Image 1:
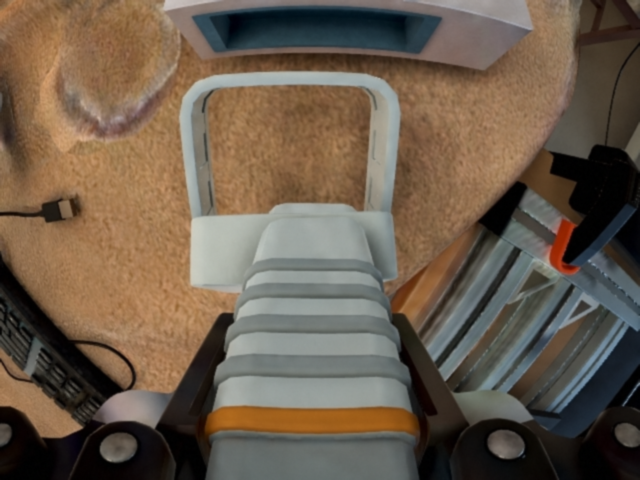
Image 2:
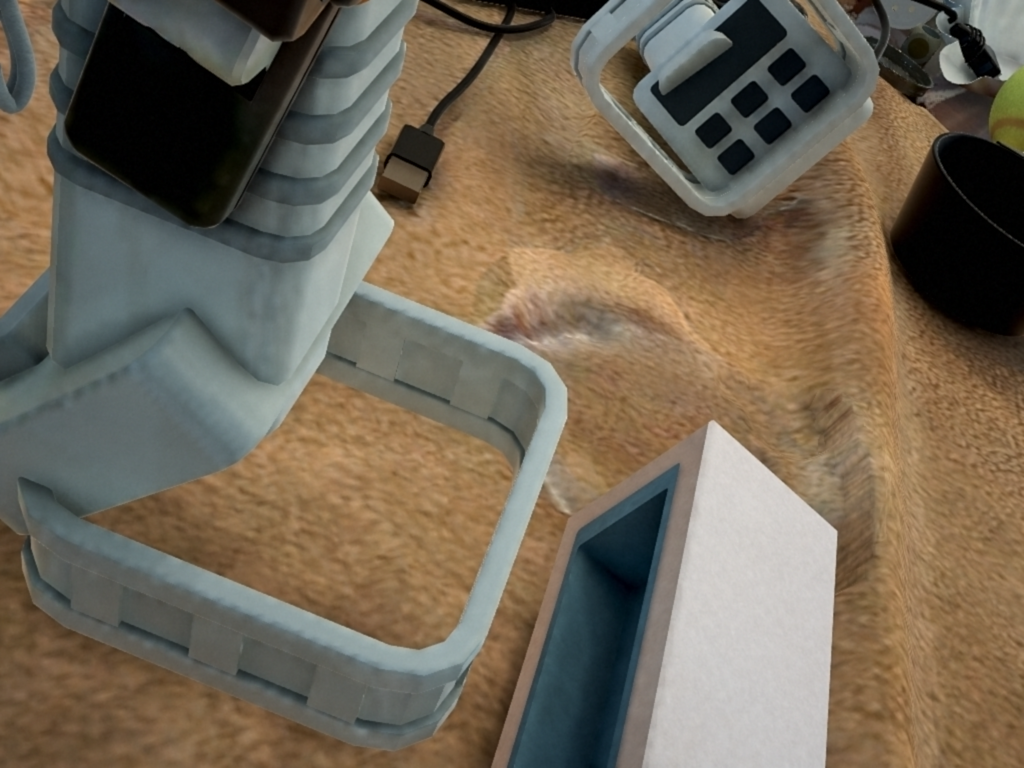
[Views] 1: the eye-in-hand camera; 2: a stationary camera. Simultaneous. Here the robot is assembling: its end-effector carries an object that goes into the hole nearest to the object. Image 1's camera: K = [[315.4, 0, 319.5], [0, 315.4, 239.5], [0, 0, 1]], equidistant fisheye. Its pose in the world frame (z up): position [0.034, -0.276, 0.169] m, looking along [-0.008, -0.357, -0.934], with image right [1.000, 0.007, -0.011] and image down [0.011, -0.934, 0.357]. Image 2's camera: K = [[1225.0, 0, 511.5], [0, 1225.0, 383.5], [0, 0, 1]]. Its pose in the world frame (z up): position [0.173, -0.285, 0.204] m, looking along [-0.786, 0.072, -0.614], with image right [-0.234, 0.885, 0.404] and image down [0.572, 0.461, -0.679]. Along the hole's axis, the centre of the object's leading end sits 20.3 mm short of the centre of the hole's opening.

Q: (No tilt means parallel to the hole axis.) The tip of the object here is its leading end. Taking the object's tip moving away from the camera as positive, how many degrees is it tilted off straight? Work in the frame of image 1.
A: -24°
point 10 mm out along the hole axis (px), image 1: (316, 49)
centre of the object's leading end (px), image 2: (513, 555)
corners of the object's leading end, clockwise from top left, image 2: (576, 393), (478, 660), (442, 738), (539, 477)
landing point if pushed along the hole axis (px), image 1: (292, 27)

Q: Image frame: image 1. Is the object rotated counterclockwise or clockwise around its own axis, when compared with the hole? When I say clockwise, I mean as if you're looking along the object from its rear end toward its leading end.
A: clockwise
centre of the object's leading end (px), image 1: (289, 72)
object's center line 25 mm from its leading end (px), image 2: (380, 501)
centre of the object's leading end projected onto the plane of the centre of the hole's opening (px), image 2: (597, 623)
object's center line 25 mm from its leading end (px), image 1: (289, 138)
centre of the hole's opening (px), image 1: (316, 28)

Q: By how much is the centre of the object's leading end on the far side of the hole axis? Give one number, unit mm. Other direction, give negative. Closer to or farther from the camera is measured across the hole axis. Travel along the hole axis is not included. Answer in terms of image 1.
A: 0
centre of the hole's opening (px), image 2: (583, 665)
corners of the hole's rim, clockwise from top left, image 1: (208, 16), (425, 17), (407, 50), (226, 49)

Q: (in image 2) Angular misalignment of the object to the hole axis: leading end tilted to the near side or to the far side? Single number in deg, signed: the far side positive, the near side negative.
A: -18
